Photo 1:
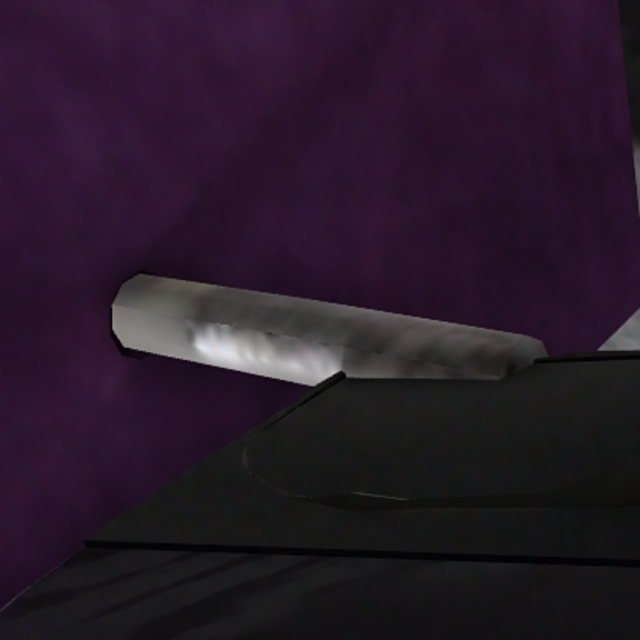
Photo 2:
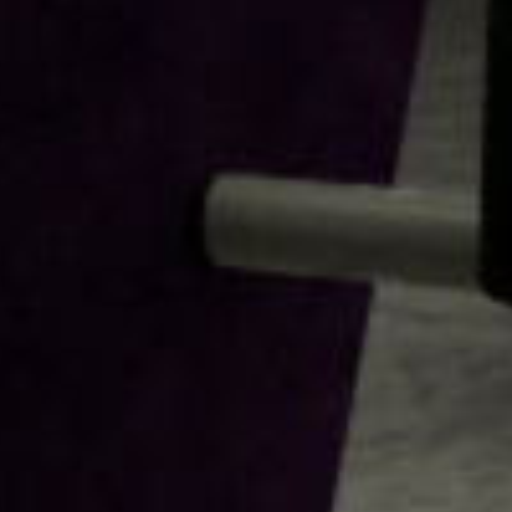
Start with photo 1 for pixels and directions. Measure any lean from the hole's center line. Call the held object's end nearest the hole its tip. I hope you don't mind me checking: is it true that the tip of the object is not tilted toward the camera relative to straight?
Yes
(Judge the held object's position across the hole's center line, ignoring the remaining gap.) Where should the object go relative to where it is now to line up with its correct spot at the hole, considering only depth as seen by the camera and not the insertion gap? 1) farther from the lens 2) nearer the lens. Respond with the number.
1
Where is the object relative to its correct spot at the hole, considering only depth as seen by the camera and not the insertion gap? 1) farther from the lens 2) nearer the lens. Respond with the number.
2
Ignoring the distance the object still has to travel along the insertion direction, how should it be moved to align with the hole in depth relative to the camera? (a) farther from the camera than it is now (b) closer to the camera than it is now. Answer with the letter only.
a
